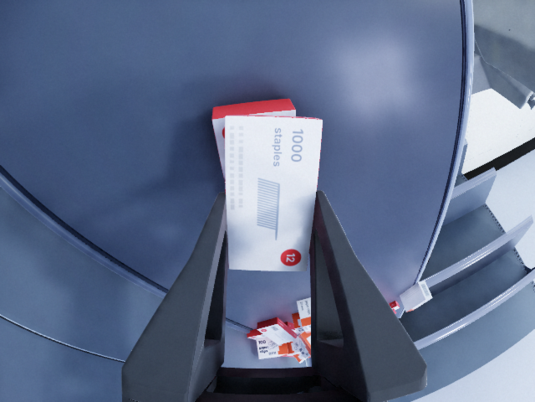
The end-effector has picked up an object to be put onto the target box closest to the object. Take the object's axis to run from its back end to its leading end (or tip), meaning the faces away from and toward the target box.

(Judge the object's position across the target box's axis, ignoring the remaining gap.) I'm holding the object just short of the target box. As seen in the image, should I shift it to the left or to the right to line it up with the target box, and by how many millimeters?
To the left, 3.4 mm
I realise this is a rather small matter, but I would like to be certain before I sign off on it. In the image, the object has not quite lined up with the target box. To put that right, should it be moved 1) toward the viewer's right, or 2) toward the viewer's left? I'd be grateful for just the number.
2
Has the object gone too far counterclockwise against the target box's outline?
No
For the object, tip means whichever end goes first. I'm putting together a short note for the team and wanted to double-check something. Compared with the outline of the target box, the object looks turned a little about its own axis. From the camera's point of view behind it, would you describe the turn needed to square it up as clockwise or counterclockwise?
Counterclockwise
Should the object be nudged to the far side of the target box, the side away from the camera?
Yes
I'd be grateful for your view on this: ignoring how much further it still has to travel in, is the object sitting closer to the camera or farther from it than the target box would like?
closer
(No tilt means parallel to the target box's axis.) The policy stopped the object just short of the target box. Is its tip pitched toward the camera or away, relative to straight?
Its tip is pitched away from the camera.
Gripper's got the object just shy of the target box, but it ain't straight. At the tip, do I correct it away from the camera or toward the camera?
Toward
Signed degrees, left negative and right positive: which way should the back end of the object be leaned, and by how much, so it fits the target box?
+4°
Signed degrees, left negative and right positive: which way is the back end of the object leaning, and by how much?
-4°
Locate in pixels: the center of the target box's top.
[259, 174]
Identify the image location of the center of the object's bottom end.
[270, 192]
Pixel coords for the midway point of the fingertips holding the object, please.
[270, 197]
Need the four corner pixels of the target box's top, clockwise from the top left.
[210, 118], [297, 108], [293, 213], [232, 221]
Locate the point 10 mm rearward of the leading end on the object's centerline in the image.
[270, 200]
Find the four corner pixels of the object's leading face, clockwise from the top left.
[229, 114], [316, 117], [303, 256], [231, 254]
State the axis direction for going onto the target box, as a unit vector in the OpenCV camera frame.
[-0.15, -0.72, 0.68]
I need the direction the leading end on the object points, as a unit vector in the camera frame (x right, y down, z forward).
[0.00, -0.37, 0.93]
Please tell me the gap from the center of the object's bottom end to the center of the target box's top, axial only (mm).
17.2
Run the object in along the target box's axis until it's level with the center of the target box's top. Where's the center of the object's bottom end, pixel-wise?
[265, 168]
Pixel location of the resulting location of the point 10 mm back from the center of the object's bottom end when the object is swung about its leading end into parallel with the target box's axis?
[274, 208]
